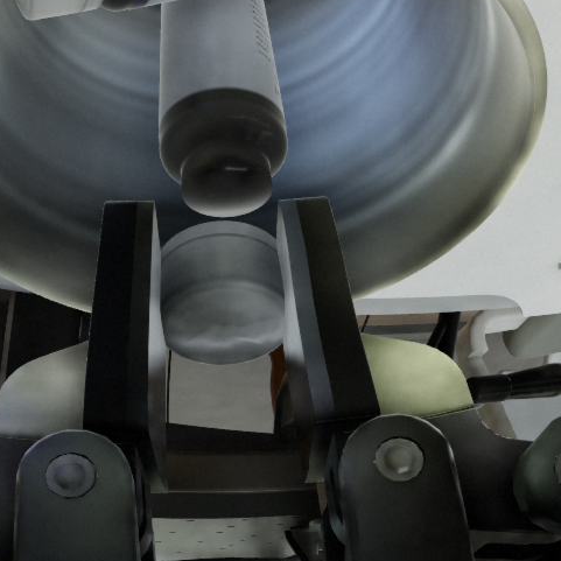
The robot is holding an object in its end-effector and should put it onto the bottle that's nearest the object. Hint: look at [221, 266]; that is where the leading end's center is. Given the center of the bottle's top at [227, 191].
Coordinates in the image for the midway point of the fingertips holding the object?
[220, 244]

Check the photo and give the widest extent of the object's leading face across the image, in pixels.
129

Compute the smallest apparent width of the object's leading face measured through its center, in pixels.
89

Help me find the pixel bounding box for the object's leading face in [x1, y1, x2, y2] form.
[156, 219, 285, 308]

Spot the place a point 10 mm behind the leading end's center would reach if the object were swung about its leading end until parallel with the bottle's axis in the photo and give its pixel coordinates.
[224, 320]

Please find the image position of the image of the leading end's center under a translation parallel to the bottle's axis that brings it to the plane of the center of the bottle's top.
[216, 201]

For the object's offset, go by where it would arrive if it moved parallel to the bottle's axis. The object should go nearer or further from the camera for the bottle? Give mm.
Nearer, 2.8 mm.

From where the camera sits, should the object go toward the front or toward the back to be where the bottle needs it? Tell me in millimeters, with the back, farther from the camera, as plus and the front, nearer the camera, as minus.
-2.8 mm

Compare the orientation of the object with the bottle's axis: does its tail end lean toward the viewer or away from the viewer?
Toward
